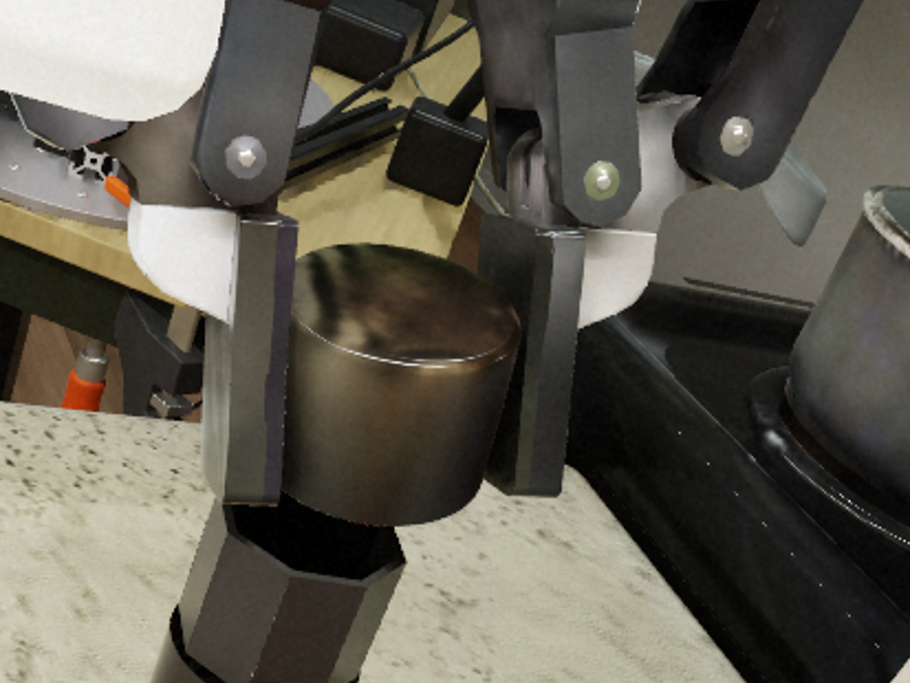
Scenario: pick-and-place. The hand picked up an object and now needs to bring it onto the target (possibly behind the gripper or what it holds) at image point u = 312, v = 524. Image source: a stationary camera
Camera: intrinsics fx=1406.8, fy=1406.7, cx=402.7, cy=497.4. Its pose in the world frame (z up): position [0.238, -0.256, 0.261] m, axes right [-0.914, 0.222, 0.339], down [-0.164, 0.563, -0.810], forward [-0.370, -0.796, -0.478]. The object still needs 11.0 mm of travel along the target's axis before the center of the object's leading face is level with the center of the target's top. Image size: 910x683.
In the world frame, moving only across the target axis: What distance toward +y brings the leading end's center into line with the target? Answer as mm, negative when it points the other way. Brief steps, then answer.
Move to the right ≈ -3.7 mm, along [-0.93, 0.38, 0.00]
Move away from the viewer ≈ -5.6 mm, along [-0.38, -0.93, 0.00]
y: -3.7 × 0.38 + -5.6 × -0.93 = 3.8 mm
So: 3.8
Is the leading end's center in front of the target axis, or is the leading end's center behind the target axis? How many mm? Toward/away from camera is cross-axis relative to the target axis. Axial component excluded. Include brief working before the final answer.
Leading end at [367, 454], target at [312, 524]
Gap along the axis ≈ 11.0 mm
Pushed straight on, it lands at [343, 515]
Its miss has a component of 19.5 px away from the viewer
Scale that way ≈ 3.5 px/mm
Offset = 19.5 / 3.5 = 5.6 mm
So: 5.6 mm behind
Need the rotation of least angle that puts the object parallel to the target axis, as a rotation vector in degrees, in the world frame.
[3, -10, 0]
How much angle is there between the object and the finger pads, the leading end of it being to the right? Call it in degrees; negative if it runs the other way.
-1
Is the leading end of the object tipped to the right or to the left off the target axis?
Right
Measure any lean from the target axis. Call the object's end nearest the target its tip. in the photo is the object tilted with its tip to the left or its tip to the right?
right
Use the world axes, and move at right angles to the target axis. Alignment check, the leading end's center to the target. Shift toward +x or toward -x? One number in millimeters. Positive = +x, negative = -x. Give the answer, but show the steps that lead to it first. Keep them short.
Move to the right ≈ -3.7 mm, along [-0.93, 0.38, 0.00]
Move away from the viewer ≈ -5.6 mm, along [-0.38, -0.93, 0.00]
x: -3.7 × -0.93 + -5.6 × -0.38 = 5.6 mm
So: 5.6
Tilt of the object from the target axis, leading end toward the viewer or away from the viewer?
Away
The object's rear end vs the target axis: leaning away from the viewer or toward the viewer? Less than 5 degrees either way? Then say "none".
Toward
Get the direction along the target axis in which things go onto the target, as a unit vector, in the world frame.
[0.00, 0.00, -1.00]
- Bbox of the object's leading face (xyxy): [251, 388, 482, 528]
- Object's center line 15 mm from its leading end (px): [387, 365]
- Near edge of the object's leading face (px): [344, 521]
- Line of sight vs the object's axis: 56 degrees
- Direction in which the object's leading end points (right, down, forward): [-0.19, 0.80, 0.57]
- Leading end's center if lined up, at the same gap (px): [336, 461]
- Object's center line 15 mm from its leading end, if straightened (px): [403, 364]
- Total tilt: 10 degrees
